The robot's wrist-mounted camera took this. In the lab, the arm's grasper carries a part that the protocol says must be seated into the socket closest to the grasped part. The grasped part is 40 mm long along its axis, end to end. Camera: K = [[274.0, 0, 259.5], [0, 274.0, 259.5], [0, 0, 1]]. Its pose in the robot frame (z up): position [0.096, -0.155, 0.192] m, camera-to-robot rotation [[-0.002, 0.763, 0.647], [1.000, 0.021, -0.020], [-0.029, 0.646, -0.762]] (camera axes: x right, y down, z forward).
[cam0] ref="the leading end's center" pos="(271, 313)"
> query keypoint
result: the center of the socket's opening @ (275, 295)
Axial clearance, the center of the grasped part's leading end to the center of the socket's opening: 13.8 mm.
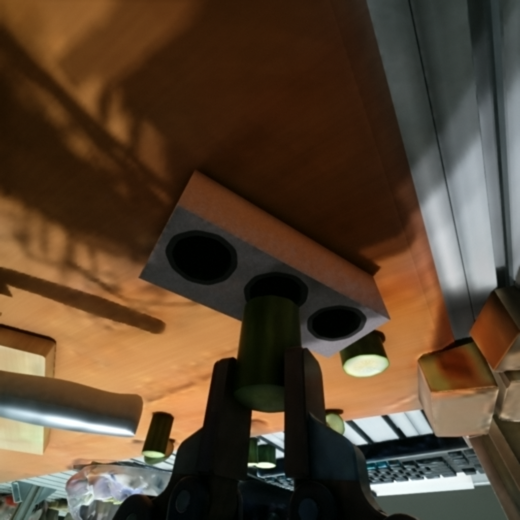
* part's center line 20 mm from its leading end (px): (270, 351)
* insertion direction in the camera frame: [0.03, -0.65, 0.76]
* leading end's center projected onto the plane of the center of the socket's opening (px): (271, 292)
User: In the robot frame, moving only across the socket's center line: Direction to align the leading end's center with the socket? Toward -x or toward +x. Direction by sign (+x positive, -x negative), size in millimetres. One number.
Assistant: 2.1
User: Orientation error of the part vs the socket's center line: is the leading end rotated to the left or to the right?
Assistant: right
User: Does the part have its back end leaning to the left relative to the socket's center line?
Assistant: yes
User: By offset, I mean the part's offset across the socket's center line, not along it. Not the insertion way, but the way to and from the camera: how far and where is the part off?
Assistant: 2.2 mm too close to the camera
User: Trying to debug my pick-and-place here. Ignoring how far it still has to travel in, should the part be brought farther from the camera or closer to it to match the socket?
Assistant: Farther
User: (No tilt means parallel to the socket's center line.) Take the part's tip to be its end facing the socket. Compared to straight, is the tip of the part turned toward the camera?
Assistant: Yes
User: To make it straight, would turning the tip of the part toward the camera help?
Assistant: No
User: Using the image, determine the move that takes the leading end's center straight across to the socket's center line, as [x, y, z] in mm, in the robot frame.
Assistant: [2.1, 2.4, 0.0]
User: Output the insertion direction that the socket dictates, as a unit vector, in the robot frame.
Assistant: [0.00, 0.00, -1.00]
